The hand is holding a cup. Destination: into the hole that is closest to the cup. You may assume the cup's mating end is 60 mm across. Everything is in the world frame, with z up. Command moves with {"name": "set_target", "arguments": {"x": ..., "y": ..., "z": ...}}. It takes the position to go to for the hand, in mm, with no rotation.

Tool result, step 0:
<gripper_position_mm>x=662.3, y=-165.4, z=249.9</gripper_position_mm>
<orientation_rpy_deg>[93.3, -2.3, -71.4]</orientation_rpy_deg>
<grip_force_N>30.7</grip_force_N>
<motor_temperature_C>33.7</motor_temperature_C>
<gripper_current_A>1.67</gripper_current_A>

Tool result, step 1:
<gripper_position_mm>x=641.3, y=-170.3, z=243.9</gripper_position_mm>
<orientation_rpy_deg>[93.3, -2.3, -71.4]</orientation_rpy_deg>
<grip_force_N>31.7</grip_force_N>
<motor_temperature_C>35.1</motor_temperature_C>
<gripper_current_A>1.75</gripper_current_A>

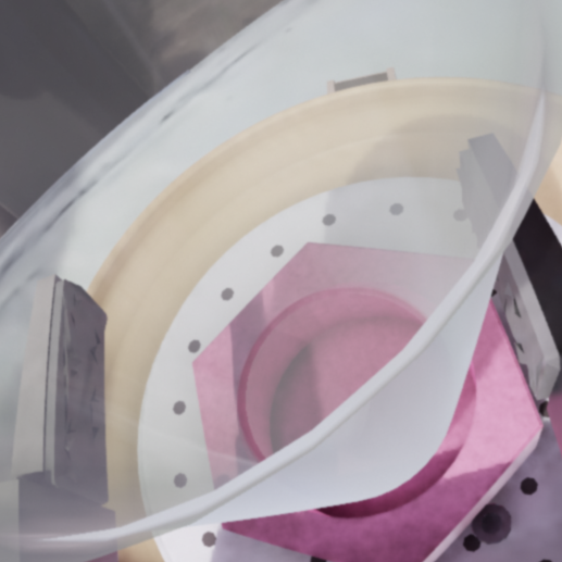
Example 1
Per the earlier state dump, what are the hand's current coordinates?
x=641.3, y=-170.3, z=243.9

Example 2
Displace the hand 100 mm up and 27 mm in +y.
{"name": "set_target", "arguments": {"x": 641.3, "y": -143.3, "z": 343.9}}
